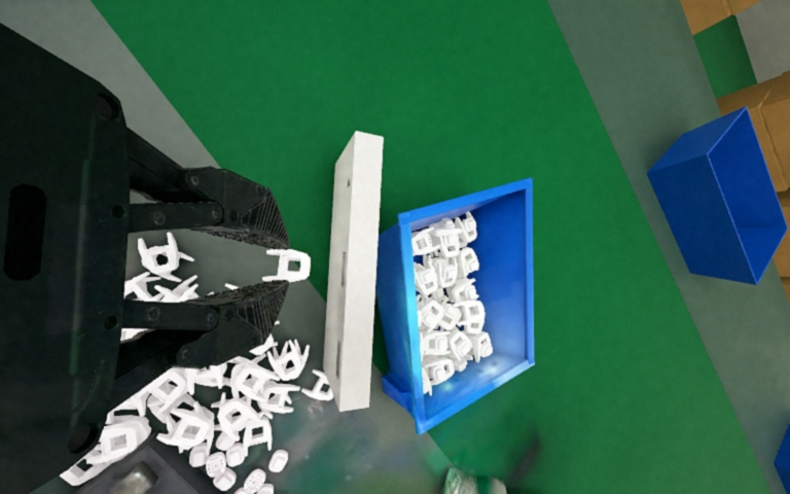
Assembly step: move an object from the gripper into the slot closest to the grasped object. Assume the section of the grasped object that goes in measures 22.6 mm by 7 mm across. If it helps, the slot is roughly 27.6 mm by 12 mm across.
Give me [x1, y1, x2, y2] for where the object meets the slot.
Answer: [240, 210, 370, 340]
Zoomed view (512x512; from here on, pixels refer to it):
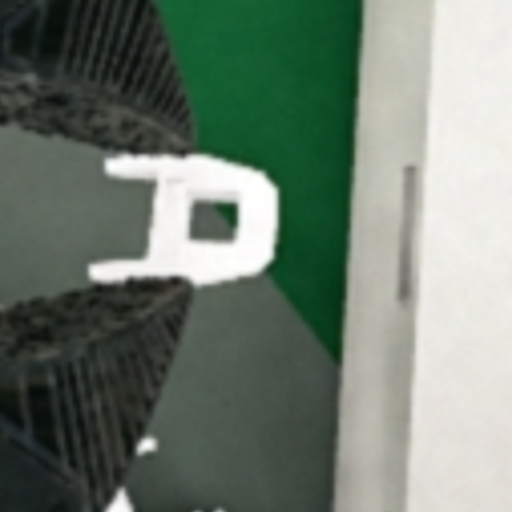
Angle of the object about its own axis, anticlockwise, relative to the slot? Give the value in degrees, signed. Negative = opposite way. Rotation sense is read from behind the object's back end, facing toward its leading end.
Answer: 17.0
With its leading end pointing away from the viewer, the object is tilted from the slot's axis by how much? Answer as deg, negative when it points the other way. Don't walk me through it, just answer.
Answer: -13.2
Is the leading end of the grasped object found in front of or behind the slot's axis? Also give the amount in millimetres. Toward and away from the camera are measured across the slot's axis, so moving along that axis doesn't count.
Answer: Hard to tell from this view: probably between 22.0 mm in front and 6.0 mm in front. I'd look again from closer, or from another side.
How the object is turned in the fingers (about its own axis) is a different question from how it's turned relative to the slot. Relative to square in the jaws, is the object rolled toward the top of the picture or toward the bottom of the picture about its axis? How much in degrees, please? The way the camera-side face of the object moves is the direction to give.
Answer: up, 15.9 degrees
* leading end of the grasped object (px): (274, 223)
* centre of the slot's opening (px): (406, 236)
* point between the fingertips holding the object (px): (159, 216)
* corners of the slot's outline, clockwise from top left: (404, 166), (417, 165), (408, 310), (396, 303)
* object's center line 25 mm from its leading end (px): (127, 218)
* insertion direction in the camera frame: [0.93, 0.06, 0.37]
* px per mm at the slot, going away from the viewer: 1.1
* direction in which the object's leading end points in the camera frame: [0.99, 0.05, 0.15]
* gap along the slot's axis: 26.2 mm
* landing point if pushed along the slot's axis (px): (419, 228)
